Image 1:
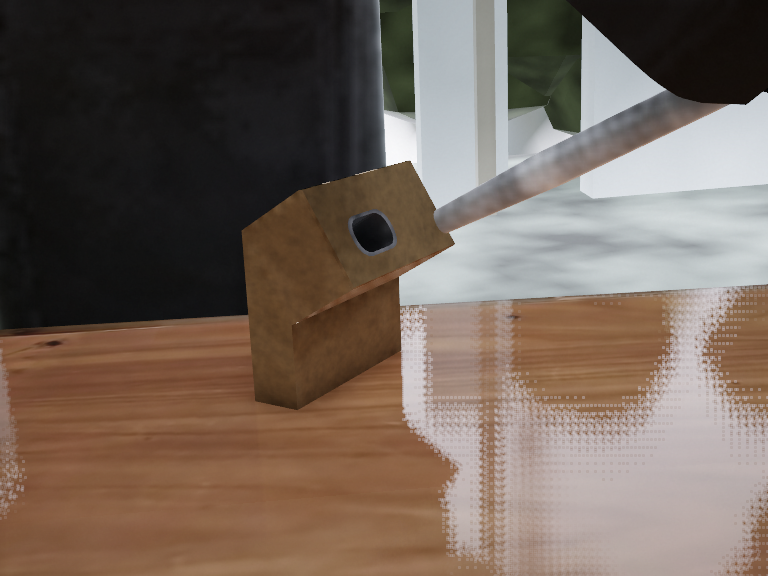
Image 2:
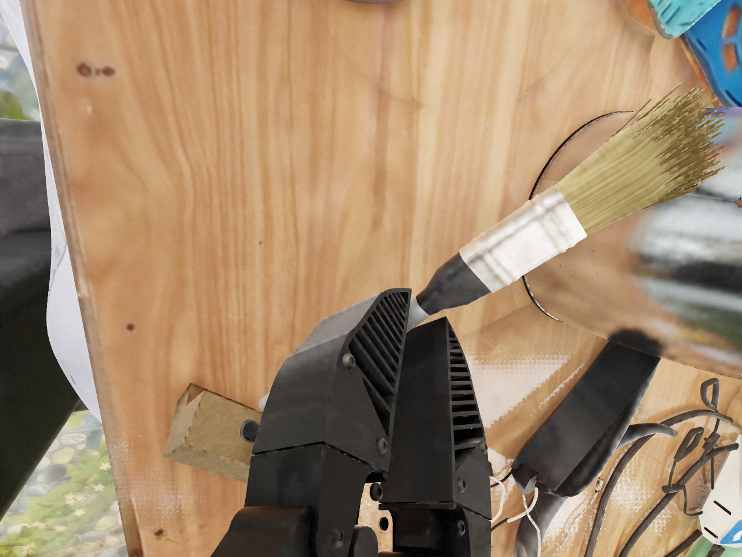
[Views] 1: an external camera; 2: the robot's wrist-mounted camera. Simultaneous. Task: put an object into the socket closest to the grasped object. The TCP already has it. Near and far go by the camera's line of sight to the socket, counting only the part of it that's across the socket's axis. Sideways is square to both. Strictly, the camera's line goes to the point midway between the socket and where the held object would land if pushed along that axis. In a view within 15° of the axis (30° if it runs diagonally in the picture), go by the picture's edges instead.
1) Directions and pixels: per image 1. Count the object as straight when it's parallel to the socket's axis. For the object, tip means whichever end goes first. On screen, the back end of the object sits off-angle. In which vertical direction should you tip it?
Up
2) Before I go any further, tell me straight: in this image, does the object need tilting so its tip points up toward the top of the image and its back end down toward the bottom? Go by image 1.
No
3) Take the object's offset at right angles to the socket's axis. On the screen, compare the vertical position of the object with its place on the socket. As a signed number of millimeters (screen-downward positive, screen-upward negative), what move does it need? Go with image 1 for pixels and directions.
-6.4 mm
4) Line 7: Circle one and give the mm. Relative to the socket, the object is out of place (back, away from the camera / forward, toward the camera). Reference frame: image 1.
Back, away from the camera, 5.1 mm
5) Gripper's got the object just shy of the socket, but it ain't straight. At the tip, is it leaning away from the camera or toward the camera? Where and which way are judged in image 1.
Away
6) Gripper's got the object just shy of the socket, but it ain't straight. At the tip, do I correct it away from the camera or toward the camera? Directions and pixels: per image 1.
Toward
